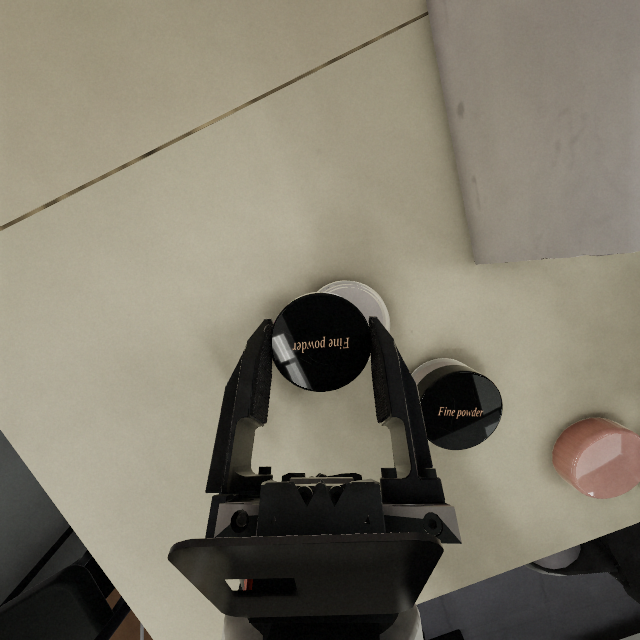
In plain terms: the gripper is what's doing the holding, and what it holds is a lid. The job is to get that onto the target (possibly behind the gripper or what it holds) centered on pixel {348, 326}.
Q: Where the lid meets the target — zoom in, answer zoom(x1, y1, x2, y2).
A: zoom(190, 230, 440, 480)
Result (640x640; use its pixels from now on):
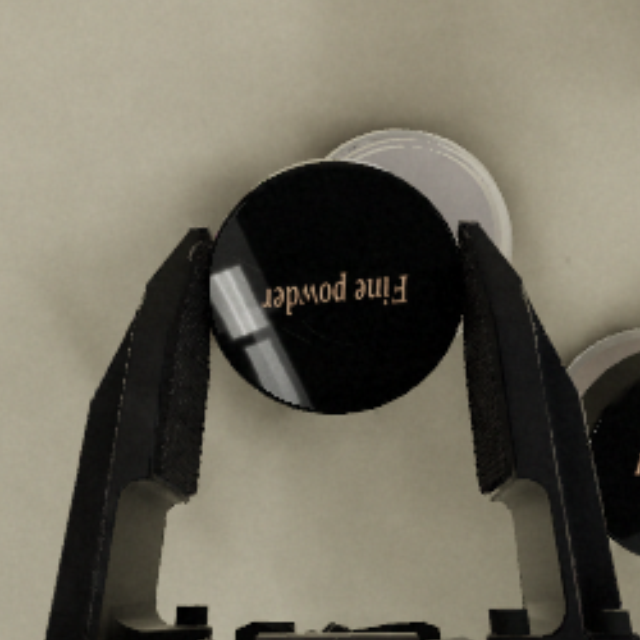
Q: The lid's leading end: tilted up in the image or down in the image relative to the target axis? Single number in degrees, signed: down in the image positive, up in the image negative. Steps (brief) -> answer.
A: Leading end at [334, 279]
10 mm back along its center line: [334, 291]
If it were straight, that would be at [335, 291]
The difference has a component of 0.3 px up in the image
At about 4.83 px/mm, that's 0.3 / 4.83 = 0.1 mm
Its back end leans asin(0.1 / 10) = 1° that way, so its leading end points down in the image
So: +1
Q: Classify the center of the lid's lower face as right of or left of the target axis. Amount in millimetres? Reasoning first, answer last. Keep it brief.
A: Leading end at [334, 279], target at [406, 247]
Gap along the axis ≈ 5.8 mm
Pushed straight on, it lands at [333, 272]
Its miss has a component of 72.1 px left
Scale that way ≈ 4.45 px/mm
Offset = 72.1 / 4.45 = 16.2 mm
So: 16.2 mm left
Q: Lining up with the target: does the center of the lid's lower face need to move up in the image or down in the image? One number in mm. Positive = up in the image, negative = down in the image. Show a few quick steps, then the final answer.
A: Leading end at [334, 279], target at [406, 247]
Gap along the axis ≈ 5.8 mm
Pushed straight on, it lands at [333, 272]
Its miss has a component of 24.6 px down in the image
Scale that way ≈ 4.36 px/mm
Offset = 24.6 / 4.36 = 5.6 mm
So: +5.6
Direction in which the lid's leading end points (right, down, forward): [-0.01, -0.16, 0.99]
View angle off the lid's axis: 14°
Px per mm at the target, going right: 4.5
